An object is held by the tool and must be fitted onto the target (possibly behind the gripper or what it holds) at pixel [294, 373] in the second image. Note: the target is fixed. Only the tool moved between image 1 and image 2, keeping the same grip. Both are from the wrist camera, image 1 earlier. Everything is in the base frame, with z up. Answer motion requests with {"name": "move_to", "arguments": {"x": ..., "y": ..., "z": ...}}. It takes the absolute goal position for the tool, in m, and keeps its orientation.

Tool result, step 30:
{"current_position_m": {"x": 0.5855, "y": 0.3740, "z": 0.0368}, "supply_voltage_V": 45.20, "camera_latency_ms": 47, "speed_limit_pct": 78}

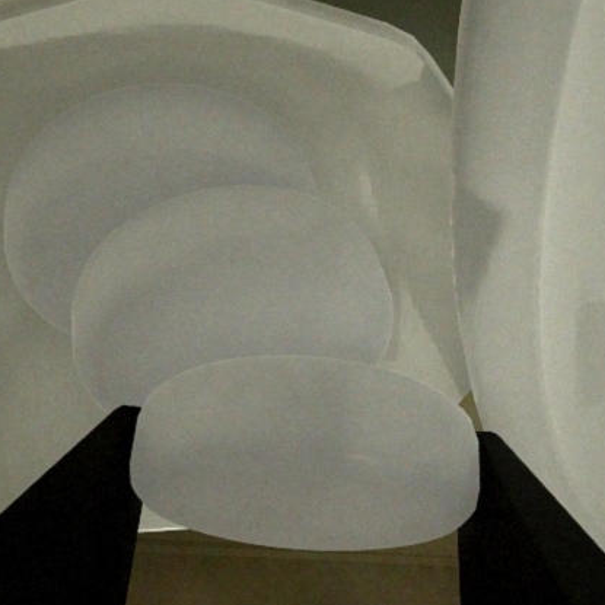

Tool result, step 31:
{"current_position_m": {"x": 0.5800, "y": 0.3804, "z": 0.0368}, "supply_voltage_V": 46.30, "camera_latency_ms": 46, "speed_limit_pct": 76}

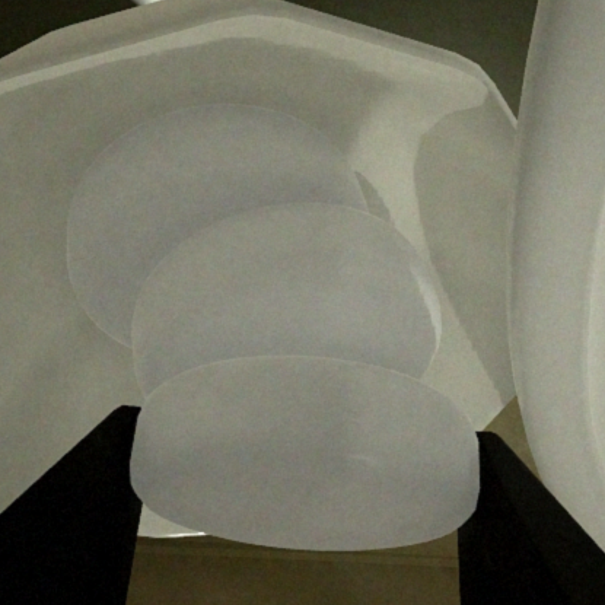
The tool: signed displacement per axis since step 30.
{"x": -0.0055, "y": 0.0064, "z": 0.0000}
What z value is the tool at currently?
0.0368 m
